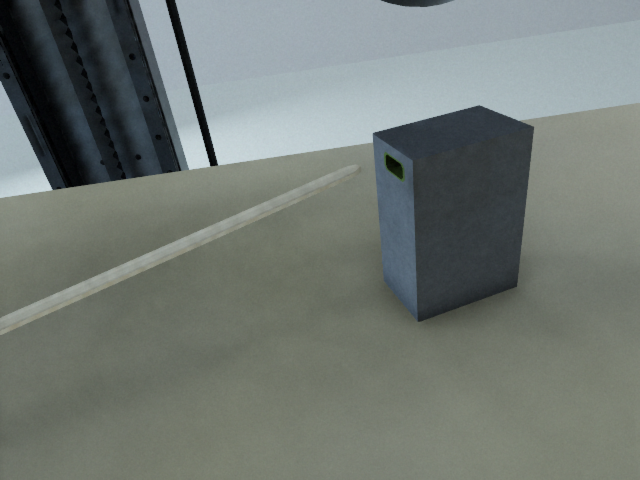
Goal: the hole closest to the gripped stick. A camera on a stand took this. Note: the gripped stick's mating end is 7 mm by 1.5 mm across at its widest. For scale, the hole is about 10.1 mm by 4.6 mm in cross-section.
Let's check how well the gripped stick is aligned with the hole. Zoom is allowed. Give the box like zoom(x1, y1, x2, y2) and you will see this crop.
zoom(230, 30, 430, 230)
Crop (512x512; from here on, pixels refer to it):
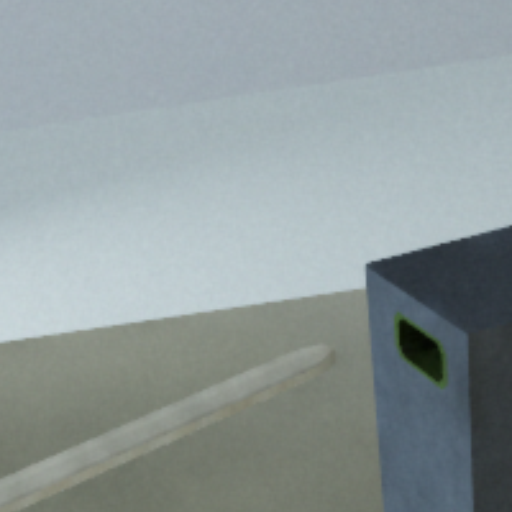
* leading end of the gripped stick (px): (329, 352)
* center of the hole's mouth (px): (419, 349)
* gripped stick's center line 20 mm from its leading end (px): (159, 428)
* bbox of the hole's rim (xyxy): [398, 319, 442, 381]
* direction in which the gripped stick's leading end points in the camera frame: [0.86, -0.41, 0.29]
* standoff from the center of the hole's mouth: 1.08 cm
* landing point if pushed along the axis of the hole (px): (423, 326)
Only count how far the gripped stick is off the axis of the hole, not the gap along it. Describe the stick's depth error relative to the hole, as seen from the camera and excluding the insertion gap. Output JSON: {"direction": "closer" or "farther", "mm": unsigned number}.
{"direction": "closer", "mm": 2.4}
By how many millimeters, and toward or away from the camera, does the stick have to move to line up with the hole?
2.4 mm away from the camera.
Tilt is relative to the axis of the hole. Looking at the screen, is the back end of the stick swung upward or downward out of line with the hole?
downward
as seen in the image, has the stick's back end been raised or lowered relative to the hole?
it's been lowered.
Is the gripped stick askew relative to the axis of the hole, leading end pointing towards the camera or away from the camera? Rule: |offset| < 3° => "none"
away
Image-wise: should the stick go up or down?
Down
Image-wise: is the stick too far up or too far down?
Too far up
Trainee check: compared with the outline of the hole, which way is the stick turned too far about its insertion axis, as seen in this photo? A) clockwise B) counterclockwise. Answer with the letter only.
B
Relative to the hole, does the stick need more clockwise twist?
Yes.
